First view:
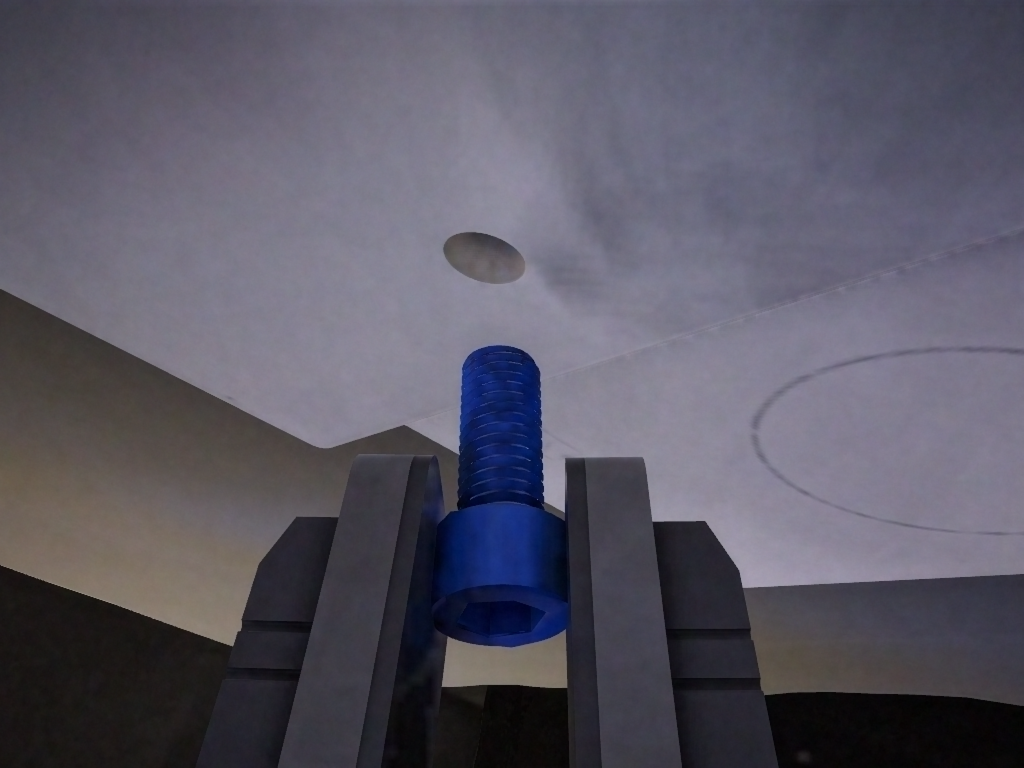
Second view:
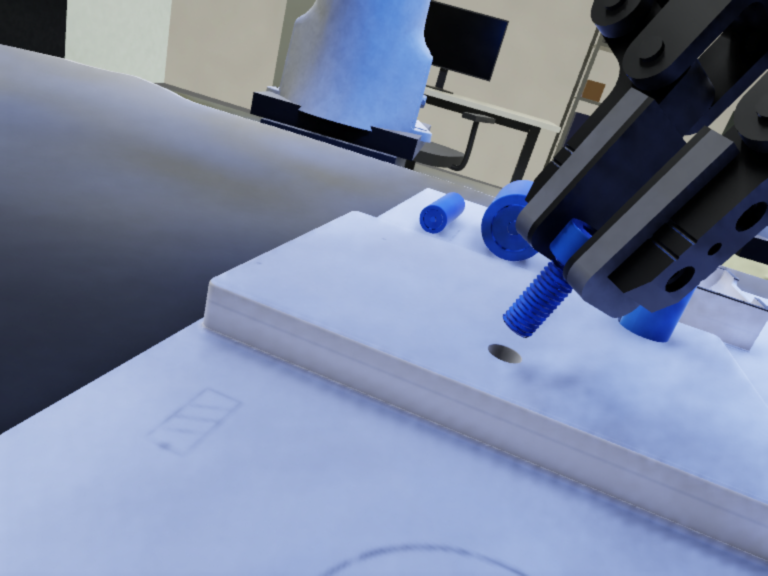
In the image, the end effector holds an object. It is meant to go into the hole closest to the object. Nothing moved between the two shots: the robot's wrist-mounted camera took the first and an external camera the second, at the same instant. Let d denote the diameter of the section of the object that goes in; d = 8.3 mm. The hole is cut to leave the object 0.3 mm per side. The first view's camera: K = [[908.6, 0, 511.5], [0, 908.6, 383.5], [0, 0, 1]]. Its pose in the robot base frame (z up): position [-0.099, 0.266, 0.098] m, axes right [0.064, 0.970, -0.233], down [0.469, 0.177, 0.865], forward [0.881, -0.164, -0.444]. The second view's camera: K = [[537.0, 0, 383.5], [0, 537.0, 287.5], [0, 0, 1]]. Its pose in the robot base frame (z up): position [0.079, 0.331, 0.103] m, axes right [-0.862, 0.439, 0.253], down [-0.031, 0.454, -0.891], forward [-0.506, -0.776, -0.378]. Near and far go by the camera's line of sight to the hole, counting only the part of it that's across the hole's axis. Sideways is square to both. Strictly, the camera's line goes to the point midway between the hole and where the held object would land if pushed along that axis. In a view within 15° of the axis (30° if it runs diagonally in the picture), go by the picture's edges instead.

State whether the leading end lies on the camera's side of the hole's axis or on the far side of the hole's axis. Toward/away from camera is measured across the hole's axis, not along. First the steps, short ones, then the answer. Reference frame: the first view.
The first view: leading end at [501, 369], hole at [484, 259]
The second view: leading end at [515, 326], hole at [504, 353]
Let g be the gap along the axis, d the offset away from the first view's camera, and s the offset to the right in the first view
s ≈ 5.1 mm
In the first view it looks 10.6 mm out along the axis: 0.84 g + 0.55 d - 0.02 s = 10.6
In the second view it looks 7.0 mm out along the axis: 0.91 g - 0.24 d - 0.34 s = 7.0
Solving: g = 10.5 mm, d = 3.4 mm
So: Far side
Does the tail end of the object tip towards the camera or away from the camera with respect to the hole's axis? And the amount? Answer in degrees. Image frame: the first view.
Towards, 14°
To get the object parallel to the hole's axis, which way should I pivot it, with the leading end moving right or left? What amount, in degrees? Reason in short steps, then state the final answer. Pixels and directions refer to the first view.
Leading end at [501, 369]
20 mm back along its center line: [502, 534]
If it were straight, that would be at [452, 546]
The difference has a component of 42.4 px right
At about 10.49 px/mm, that's 42.4 / 10.49 = 4.0 mm
Its tail end leans asin(4.0 / 20) = 12° that way, so its leading end points left
So: Right, 12°
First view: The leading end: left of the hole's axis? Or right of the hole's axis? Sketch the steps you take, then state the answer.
Leading end at [501, 369], hole at [484, 259]
Gap along the axis ≈ 10.5 mm
Pushed straight in, it lands at [523, 289]
Its miss has a component of 46.1 px right
Scale that way ≈ 9.08 px/mm
Offset = 46.1 / 9.08 = 5.1 mm
So: Right
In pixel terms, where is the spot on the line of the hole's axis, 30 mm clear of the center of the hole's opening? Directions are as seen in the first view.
[405, 517]
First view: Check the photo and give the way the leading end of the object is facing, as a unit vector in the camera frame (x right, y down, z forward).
[-0.01, -0.78, 0.63]
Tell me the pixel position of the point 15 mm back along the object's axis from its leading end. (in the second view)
[556, 281]
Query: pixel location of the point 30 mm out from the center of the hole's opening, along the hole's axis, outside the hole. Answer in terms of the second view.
[547, 246]
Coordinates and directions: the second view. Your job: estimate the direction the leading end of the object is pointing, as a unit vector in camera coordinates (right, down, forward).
[-0.51, 0.73, 0.46]
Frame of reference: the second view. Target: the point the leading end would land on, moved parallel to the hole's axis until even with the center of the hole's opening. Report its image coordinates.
[501, 362]
